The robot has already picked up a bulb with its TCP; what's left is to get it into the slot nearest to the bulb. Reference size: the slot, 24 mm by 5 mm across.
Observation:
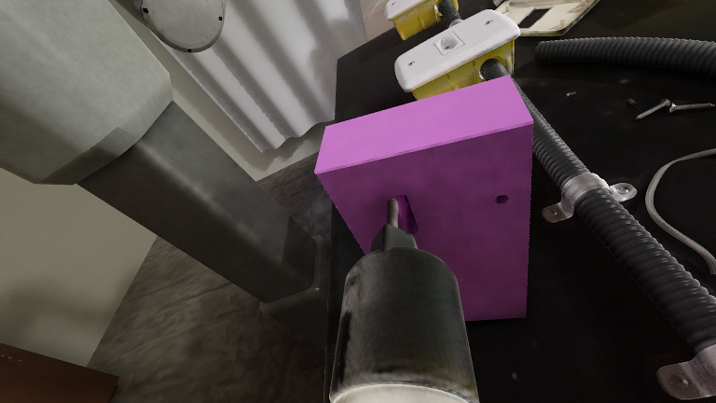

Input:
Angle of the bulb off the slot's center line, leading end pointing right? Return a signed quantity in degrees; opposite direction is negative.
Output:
-1
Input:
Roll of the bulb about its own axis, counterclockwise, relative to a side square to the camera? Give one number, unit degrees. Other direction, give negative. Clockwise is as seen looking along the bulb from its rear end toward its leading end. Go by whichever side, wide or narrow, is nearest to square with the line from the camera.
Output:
14
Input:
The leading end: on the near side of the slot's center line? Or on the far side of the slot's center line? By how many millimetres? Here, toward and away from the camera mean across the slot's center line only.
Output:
0 mm
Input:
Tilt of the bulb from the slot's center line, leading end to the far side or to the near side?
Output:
Far side
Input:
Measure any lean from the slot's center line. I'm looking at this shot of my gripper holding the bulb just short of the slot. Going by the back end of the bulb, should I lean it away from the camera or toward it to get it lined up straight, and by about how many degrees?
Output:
Away from the camera, 8°
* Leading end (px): [399, 220]
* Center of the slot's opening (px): [406, 215]
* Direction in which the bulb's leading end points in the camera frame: [0.08, -0.63, 0.77]
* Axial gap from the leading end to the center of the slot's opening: 2 mm
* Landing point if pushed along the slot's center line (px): [399, 216]
